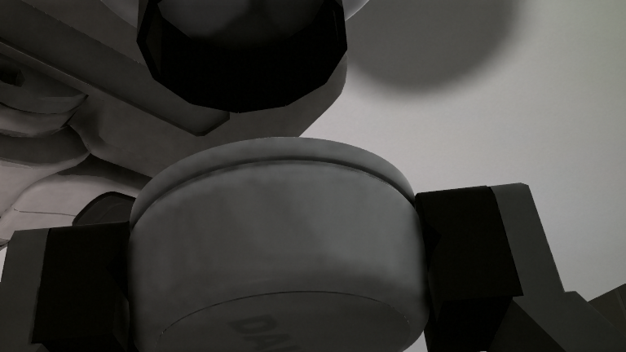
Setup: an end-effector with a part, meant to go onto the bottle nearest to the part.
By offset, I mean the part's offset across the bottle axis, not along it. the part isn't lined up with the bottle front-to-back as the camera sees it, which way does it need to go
forward, toward the camera

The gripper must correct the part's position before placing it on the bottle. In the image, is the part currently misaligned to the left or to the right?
To the right

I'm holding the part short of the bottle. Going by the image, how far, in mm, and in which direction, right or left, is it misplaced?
2.7 mm, right

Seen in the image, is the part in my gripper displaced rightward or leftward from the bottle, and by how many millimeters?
Rightward, 2.7 mm
